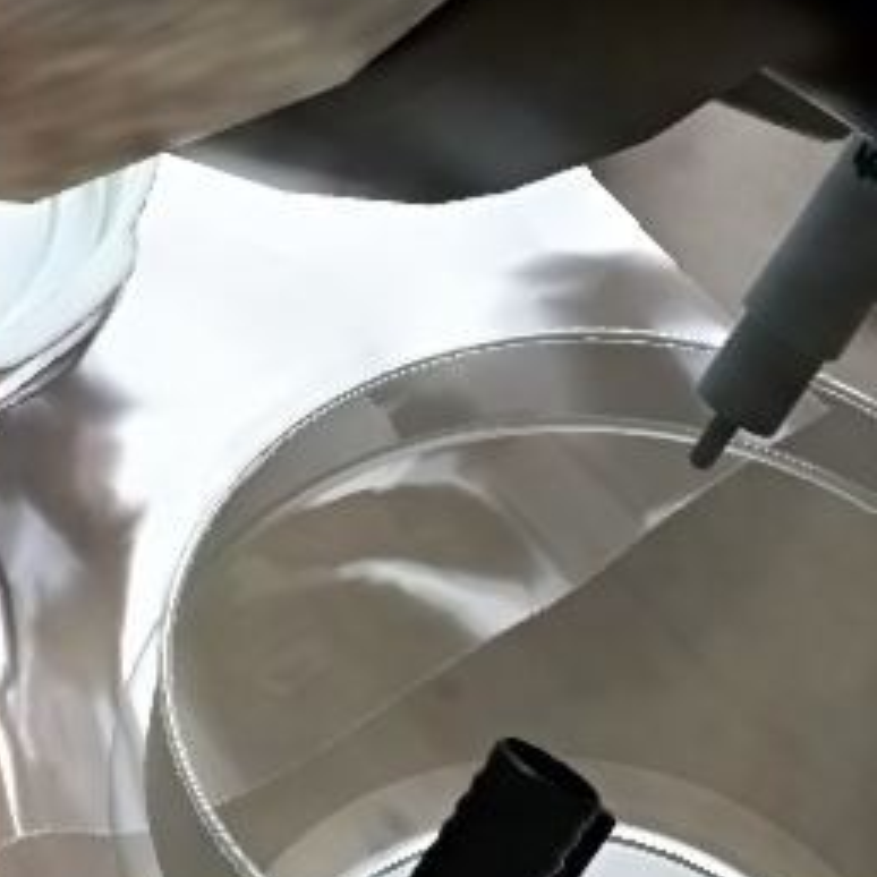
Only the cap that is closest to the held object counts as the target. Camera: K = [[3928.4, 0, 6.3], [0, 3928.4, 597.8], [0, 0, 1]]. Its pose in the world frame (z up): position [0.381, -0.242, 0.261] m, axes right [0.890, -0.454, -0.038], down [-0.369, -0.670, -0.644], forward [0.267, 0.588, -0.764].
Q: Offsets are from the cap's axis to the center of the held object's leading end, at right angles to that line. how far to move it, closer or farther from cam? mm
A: farther, 4.8 mm
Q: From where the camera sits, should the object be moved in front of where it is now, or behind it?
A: behind
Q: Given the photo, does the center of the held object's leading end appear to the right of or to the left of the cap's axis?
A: left
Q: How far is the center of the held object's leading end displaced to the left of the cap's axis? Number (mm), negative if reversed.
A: 4.7
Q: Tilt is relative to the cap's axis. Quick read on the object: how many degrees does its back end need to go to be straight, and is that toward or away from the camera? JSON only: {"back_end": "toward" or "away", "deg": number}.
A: {"back_end": "away", "deg": 10.1}
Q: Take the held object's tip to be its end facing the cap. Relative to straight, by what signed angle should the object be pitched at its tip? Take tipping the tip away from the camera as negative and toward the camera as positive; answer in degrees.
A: +10.1°
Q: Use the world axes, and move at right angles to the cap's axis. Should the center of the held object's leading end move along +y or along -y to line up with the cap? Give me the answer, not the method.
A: -y
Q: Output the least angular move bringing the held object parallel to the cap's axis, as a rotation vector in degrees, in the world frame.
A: [-6, 8, 4]
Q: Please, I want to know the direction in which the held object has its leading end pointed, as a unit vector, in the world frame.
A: [-0.60, -0.06, -0.80]
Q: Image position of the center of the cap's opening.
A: x=552, y=769
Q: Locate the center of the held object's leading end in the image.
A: x=695, y=467
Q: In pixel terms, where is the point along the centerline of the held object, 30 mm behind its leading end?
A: x=867, y=216
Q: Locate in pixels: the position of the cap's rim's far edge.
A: x=558, y=760
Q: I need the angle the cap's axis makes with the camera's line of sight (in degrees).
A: 77.8°
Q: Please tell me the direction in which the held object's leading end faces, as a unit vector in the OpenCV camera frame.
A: [-0.47, 0.78, 0.41]
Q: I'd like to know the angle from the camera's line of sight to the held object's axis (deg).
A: 72.5°
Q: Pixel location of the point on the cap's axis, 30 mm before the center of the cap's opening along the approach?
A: x=715, y=523
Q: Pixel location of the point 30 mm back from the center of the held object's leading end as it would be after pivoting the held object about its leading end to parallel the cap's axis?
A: x=866, y=207
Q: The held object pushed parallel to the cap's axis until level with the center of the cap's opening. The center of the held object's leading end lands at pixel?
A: x=507, y=752
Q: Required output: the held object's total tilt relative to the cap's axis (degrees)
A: 10.1°
